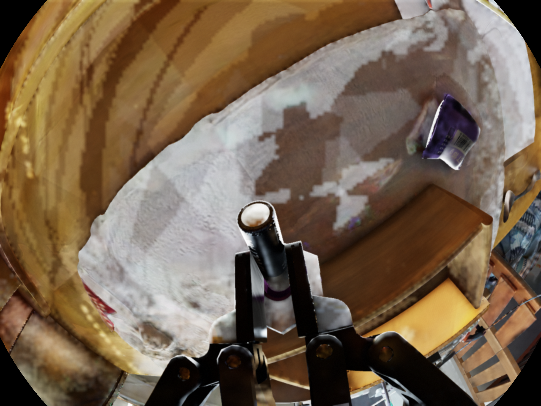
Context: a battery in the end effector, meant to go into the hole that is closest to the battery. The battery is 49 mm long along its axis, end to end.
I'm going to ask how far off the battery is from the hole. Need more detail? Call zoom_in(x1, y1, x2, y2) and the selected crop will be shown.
zoom_in(230, 210, 330, 310)
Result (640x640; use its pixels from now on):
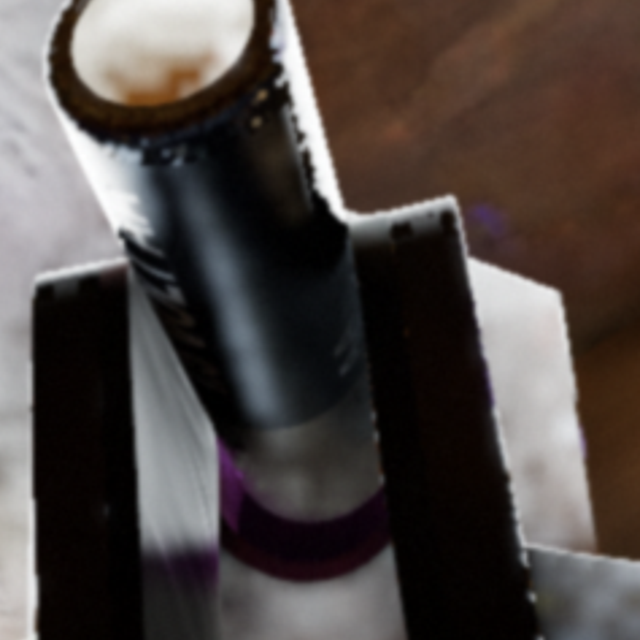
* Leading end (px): (319, 448)
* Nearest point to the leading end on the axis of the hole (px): (303, 461)
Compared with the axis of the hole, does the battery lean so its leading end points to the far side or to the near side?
Near side
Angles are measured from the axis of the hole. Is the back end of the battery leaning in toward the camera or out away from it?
away
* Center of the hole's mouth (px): (304, 466)
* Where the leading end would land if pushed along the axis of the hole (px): (320, 454)
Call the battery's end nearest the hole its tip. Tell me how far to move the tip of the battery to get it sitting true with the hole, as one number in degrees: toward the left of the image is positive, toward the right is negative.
3°
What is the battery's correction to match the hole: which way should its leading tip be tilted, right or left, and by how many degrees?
Left, 3 degrees
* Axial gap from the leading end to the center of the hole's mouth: 1.5 mm
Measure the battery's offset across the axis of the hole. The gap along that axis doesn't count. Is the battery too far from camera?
Yes
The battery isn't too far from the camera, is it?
Yes, it is.
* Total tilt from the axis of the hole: 10°
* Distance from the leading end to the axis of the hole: 1.6 mm
